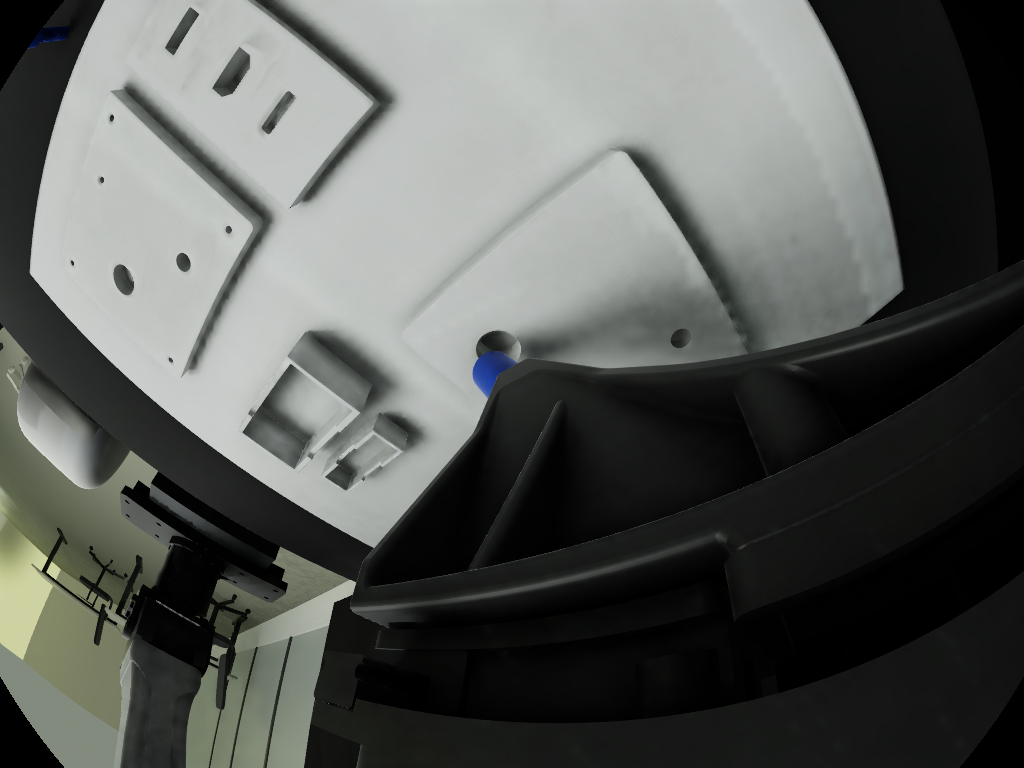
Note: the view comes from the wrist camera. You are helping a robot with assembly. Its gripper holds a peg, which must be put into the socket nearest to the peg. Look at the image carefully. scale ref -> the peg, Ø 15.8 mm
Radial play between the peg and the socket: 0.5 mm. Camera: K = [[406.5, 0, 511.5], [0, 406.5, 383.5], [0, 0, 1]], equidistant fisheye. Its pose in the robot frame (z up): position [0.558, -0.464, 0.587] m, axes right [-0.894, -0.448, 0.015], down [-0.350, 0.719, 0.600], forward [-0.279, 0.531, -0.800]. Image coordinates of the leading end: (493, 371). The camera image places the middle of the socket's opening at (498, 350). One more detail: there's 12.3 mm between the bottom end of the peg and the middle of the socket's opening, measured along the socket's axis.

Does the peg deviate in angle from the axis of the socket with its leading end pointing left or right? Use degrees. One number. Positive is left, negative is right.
19

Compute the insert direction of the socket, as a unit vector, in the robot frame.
[0.00, 0.00, -1.00]

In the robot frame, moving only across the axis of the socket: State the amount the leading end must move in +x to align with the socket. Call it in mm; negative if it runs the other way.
-1

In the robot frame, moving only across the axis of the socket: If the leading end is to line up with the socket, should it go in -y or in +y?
-y
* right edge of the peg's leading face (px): (513, 370)

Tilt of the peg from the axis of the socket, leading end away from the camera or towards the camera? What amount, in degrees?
away, 18°

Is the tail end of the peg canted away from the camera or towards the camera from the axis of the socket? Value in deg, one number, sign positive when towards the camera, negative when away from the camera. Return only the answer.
18

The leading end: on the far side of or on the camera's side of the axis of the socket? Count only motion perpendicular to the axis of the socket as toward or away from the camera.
far side

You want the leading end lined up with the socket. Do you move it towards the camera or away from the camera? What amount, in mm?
towards, 2 mm
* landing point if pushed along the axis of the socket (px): (493, 353)
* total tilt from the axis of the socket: 26°
